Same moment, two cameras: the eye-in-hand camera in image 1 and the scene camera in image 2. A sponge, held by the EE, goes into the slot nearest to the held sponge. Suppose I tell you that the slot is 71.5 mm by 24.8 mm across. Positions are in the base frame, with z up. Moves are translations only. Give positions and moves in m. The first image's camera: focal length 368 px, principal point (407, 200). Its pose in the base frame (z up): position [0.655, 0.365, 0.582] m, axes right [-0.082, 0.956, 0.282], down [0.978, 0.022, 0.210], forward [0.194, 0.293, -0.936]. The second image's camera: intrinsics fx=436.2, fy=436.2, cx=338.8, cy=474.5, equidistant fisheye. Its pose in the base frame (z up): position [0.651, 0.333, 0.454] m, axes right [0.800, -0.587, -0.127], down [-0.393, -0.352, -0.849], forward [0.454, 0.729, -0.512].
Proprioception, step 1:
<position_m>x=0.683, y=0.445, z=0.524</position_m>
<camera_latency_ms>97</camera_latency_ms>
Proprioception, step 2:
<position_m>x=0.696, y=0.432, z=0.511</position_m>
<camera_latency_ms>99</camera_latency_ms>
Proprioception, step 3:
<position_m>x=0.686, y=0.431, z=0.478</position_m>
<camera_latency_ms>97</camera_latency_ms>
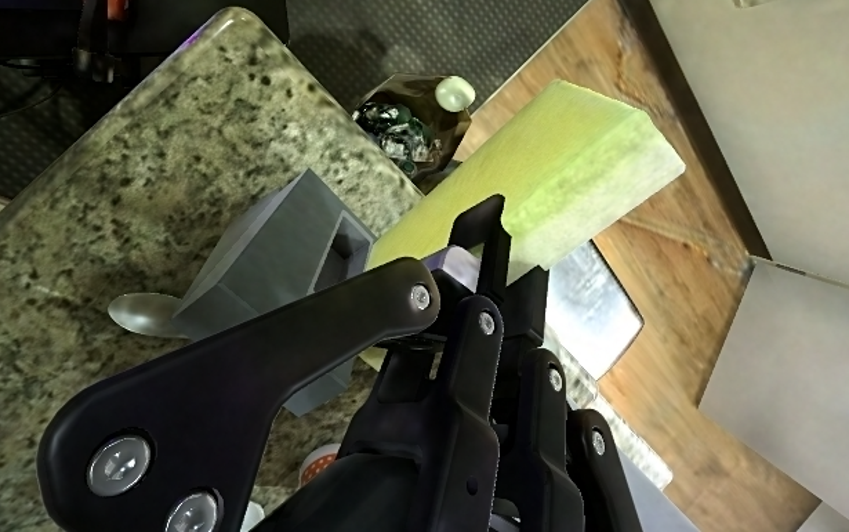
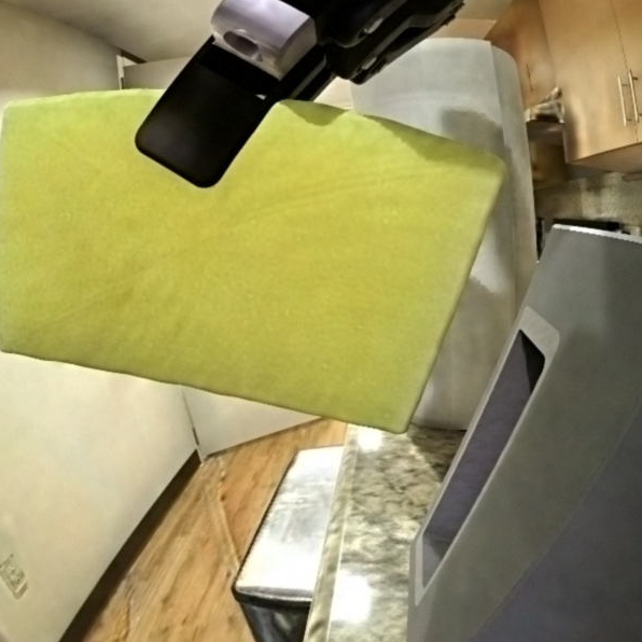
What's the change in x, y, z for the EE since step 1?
x=0.003, y=-0.014, z=-0.046
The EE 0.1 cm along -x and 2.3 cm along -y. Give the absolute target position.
x=0.685, y=0.408, z=0.478
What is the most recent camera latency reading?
97 ms
